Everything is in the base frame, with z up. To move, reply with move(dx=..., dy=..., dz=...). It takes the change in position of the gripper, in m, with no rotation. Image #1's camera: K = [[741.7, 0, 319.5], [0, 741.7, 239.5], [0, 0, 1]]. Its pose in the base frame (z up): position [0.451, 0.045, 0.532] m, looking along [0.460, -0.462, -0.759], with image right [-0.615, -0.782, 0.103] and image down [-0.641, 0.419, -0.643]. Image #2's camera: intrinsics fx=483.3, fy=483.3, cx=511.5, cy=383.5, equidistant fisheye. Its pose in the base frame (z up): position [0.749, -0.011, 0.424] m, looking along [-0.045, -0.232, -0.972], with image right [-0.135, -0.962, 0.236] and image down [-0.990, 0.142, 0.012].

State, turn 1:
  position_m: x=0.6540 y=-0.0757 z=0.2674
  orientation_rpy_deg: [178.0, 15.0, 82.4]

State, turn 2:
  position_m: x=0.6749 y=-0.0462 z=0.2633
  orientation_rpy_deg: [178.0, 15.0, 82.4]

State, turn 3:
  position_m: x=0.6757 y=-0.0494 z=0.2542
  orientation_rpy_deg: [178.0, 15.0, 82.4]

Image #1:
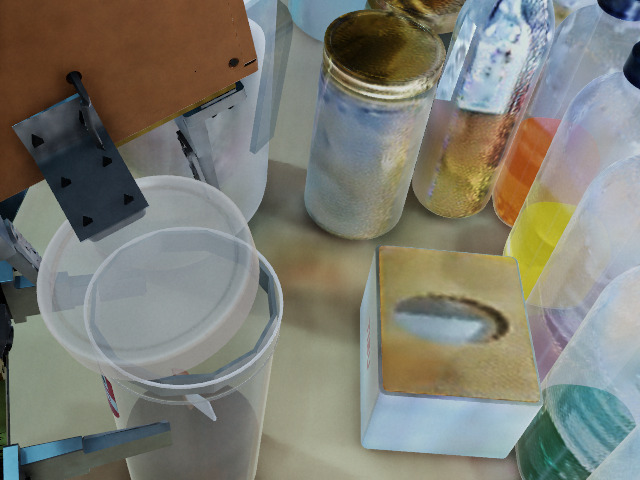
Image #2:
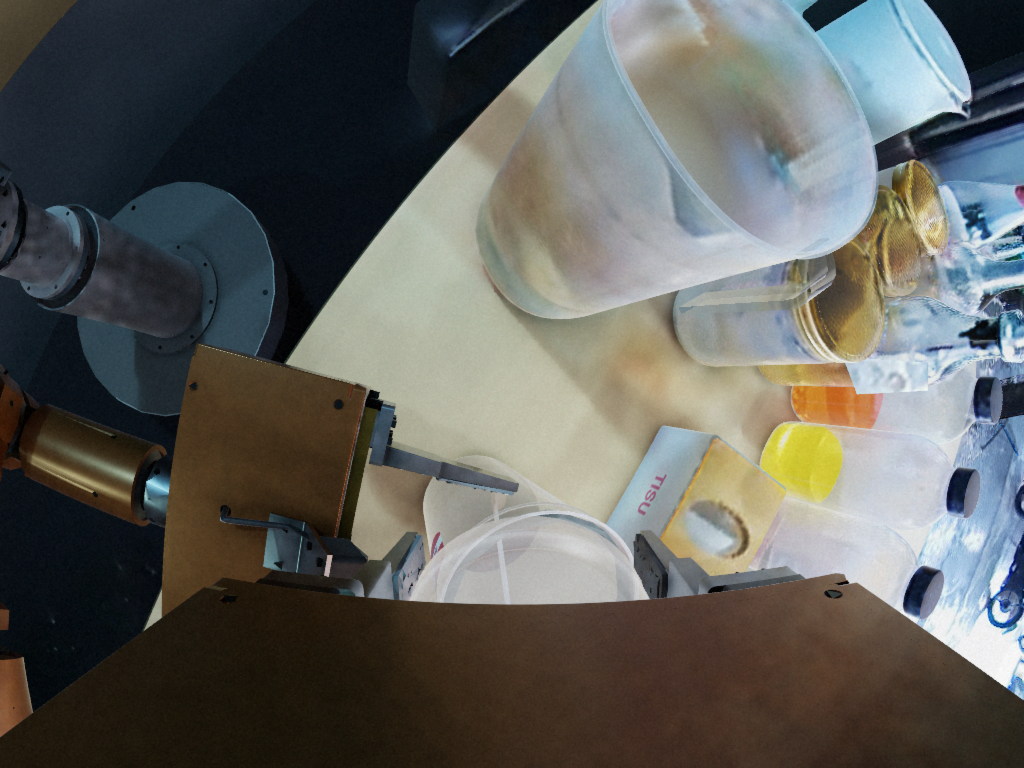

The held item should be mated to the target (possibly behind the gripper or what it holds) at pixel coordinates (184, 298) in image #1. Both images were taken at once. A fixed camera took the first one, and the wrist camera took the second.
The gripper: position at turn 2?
x=0.6749 y=-0.0462 z=0.2633
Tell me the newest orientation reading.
[178.0, 15.0, 82.4]
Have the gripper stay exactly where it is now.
move(dx=0.0000, dy=0.0000, dz=0.0000)
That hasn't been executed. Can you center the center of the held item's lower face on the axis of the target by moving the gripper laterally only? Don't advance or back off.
move(dx=-0.0050, dy=-0.0120, dz=0.0000)
